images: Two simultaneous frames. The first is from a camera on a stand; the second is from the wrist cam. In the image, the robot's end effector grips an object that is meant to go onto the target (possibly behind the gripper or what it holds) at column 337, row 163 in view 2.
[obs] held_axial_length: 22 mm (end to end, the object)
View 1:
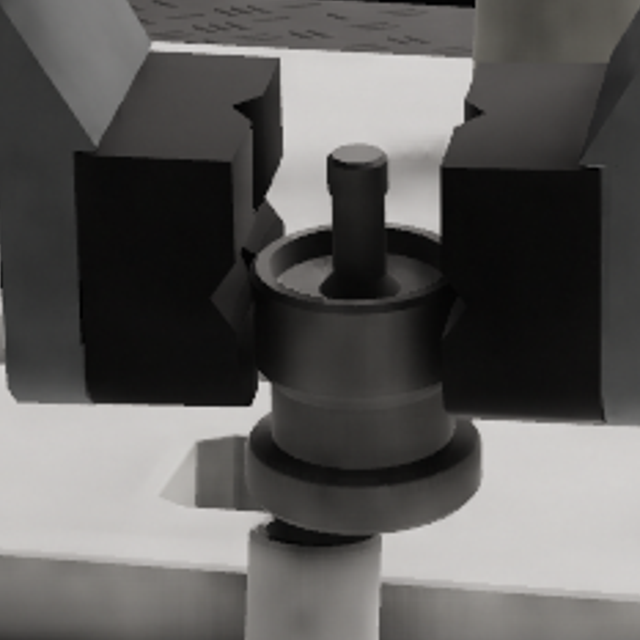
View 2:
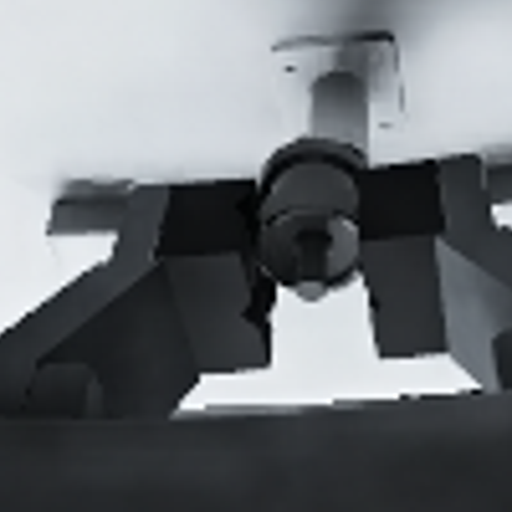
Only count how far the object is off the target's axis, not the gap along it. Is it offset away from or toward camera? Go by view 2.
Away
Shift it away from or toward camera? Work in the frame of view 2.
Toward
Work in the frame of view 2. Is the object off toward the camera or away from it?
away
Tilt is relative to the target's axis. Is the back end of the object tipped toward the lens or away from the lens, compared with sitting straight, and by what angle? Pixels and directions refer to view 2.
Toward the lens, 11.1°
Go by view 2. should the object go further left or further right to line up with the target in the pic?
further right
